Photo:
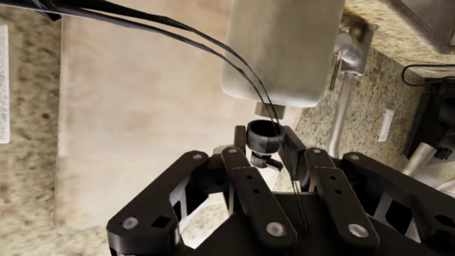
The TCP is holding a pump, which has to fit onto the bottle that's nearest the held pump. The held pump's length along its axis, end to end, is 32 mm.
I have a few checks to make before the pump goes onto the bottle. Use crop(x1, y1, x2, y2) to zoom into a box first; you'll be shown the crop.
crop(220, 90, 330, 200)
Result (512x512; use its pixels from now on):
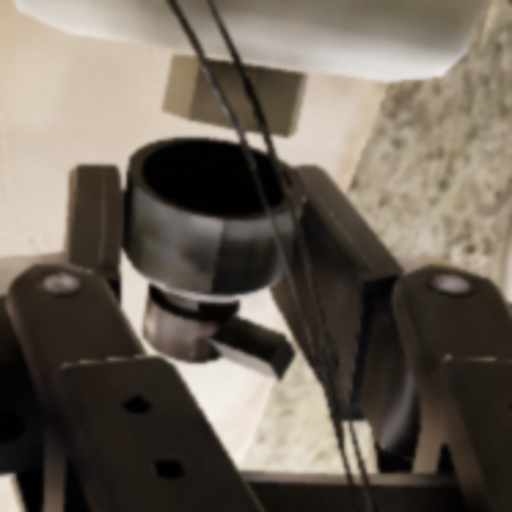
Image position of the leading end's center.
(216, 172)
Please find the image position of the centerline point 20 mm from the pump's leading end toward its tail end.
(196, 283)
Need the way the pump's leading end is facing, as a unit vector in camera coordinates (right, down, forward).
[0.07, -0.85, -0.53]
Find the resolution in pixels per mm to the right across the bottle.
7.0
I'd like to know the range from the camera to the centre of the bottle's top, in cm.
15.9 cm
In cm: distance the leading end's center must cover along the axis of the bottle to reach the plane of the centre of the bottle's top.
0.70 cm
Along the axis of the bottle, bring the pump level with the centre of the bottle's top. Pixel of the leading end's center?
(226, 124)
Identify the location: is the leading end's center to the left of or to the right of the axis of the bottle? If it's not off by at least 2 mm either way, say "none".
none
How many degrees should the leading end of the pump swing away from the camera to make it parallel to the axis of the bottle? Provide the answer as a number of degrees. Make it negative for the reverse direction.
22.7
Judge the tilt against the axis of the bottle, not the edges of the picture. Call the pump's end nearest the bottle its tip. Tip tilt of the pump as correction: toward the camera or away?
As correction, the tip should be tilted 22.7° away from the camera.
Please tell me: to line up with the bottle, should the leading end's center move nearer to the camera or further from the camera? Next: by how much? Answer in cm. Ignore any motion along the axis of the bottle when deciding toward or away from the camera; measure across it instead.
Unclear from this view: probably between 0.80 cm nearer and 1.10 cm further. A closer look or another angle would help.
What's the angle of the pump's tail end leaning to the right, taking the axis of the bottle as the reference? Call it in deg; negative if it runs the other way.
1.3
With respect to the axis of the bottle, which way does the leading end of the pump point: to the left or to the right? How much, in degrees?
left, 1.3°
